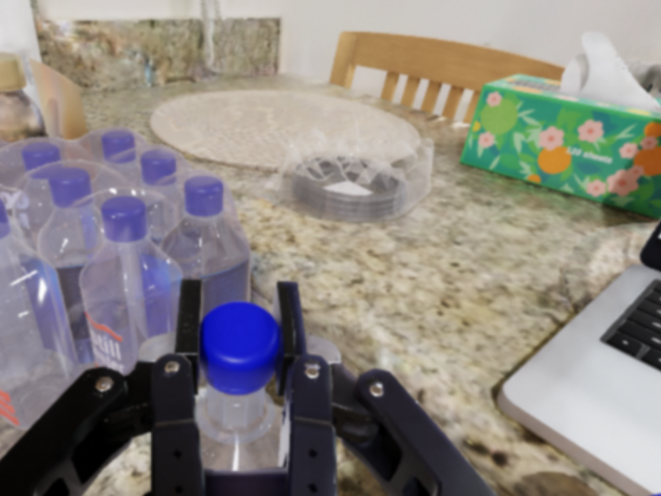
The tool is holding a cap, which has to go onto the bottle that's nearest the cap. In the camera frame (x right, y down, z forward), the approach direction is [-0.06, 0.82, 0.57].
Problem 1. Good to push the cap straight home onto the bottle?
Not yet. Tilt the cap's top 14 degrees to the far side, pivoting on its leading end. Then guide it straight on.
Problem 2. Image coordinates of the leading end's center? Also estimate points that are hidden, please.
[237, 361]
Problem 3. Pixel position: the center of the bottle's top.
[236, 376]
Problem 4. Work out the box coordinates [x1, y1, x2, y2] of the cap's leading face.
[199, 329, 276, 395]
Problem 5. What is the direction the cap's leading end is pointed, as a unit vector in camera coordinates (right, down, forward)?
[-0.07, 0.66, 0.75]
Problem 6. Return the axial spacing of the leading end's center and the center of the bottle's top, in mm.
8.2
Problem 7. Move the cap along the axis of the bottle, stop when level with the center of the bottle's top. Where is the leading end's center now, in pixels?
[237, 376]
